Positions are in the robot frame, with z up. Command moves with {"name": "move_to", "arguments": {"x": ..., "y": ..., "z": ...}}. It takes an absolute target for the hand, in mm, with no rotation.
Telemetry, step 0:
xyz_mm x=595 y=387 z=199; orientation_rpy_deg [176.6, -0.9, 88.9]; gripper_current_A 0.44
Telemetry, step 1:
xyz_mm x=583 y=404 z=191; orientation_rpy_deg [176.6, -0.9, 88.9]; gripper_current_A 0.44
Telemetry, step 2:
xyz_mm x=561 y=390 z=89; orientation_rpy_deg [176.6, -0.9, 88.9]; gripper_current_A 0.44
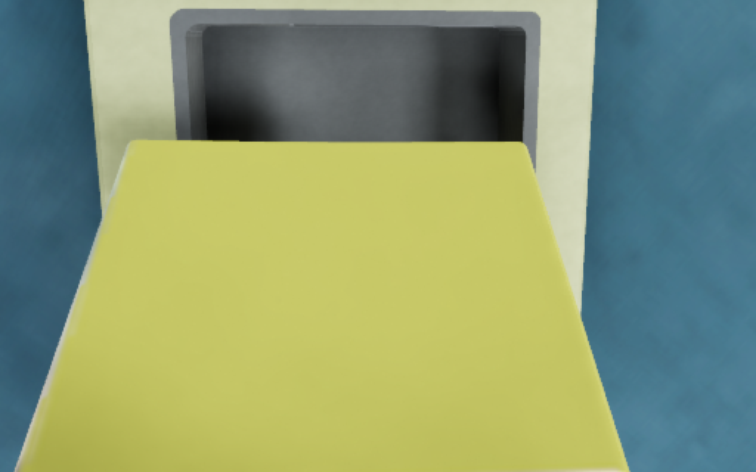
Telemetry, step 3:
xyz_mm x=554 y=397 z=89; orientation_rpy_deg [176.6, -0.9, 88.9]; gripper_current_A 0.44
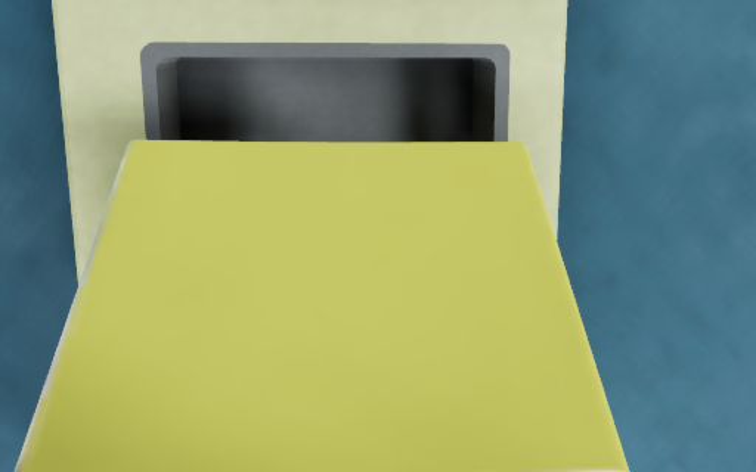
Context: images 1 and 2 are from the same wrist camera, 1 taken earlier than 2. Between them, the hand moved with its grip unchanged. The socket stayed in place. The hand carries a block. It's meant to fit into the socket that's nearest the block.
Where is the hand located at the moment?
x=554 y=397 z=89
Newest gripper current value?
0.44 A
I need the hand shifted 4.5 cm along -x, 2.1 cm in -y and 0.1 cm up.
{"name": "move_to", "arguments": {"x": 509, "y": 376, "z": 90}}
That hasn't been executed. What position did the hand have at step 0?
x=595 y=387 z=199
